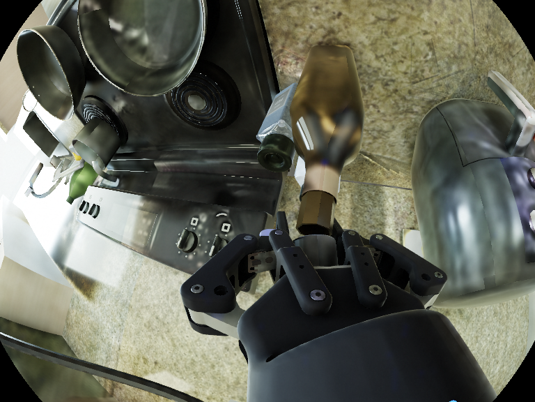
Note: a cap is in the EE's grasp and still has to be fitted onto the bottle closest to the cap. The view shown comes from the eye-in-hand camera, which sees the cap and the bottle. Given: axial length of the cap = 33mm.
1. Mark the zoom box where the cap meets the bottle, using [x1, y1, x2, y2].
[250, 190, 350, 290]
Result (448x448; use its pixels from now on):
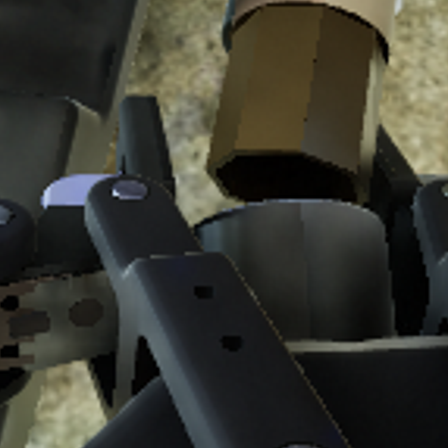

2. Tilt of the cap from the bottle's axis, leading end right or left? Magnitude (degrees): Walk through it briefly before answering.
Leading end at x=281, y=233
10 mm back along its center line: x=286, y=297
If it were straight, that would be at x=270, y=295
The difference has a component of 16.1 px right
At about 6.83 px/mm, that's 16.1 / 6.83 = 2.4 mm
Its tail end leans asin(2.4 / 10) = 14° that way, so its leading end points left
Answer: left, 14°

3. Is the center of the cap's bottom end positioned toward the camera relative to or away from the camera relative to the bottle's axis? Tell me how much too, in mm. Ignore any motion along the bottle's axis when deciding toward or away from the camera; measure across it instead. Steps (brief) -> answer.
Leading end at x=281, y=233, bottle at x=287, y=186
Gap along the axis ≈ 7.8 mm
Pushed straight on, it lands at x=290, y=186
Its miss has a component of 0.1 px toward the camera
Scale that way ≈ 2.63 px/mm
Offset = 0.1 / 2.63 = 0.0 mm
Answer: 0.0 mm
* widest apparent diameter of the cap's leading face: 205 px
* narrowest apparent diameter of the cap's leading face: 68 px
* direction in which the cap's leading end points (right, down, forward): [0.02, -0.86, 0.52]
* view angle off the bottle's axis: 66°
